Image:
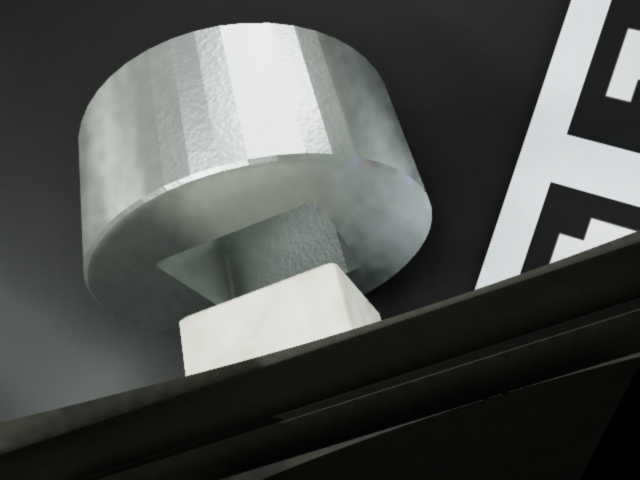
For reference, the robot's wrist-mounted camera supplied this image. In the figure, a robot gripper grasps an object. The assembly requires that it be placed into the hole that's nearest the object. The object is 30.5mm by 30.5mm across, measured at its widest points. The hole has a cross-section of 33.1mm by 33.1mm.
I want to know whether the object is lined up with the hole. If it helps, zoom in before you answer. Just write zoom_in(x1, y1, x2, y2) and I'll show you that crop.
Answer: zoom_in(160, 80, 500, 420)
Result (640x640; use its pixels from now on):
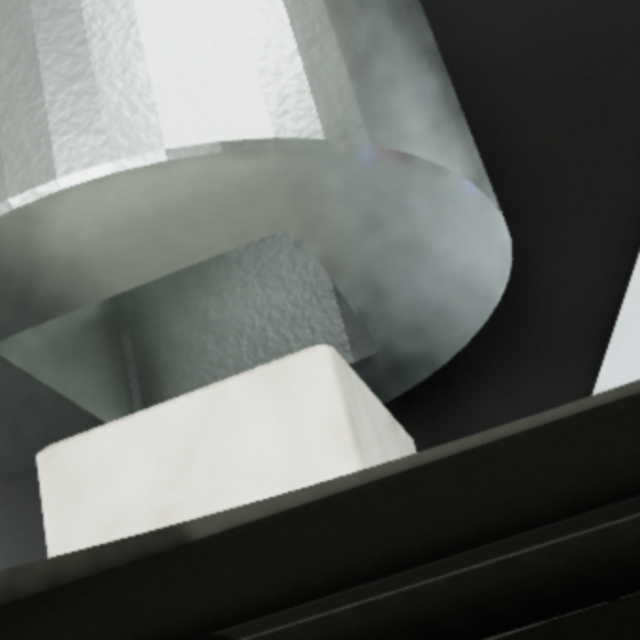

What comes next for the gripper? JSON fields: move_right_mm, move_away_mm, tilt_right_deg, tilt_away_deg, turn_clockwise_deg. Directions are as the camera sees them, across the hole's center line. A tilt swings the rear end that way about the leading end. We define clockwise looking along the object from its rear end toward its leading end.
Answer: {"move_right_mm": -1.7, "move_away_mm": 2.3, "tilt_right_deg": 0, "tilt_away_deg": 0, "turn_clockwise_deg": 1}

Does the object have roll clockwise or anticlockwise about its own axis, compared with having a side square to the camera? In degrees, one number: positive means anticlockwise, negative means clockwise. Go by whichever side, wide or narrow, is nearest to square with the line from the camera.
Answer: +18
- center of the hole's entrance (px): (202, 349)
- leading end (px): (239, 441)
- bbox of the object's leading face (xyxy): [31, 336, 413, 520]
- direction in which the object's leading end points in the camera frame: [-0.22, -0.85, 0.48]
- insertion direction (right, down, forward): [-0.23, -0.85, 0.48]
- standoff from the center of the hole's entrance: 12.4 mm
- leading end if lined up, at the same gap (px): (224, 453)
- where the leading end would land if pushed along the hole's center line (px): (215, 336)
